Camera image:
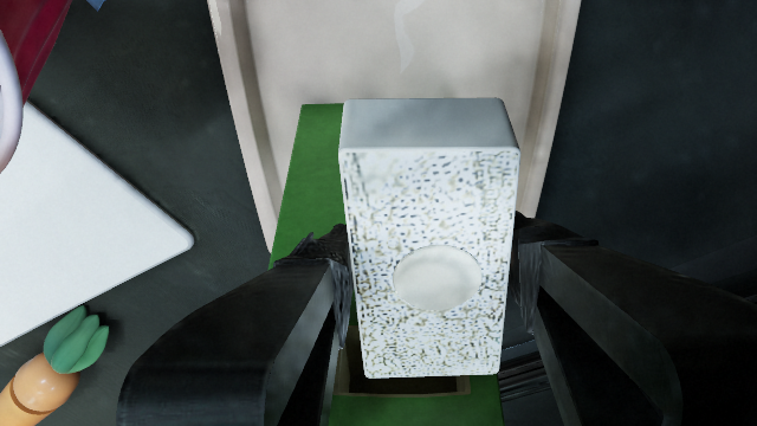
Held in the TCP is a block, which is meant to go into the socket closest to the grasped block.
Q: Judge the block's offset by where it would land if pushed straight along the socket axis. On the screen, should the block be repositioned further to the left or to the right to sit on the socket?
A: It should be repositioned further to the left.

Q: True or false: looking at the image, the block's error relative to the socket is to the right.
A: True

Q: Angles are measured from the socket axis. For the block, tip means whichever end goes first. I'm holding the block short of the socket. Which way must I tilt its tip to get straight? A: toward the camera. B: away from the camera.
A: B

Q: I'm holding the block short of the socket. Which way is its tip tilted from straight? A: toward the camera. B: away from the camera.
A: A

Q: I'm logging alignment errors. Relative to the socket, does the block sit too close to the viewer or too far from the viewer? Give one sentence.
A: It sits too close to the viewer.

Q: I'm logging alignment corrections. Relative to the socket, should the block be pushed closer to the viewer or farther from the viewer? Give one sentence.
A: It should be pushed farther from the viewer.
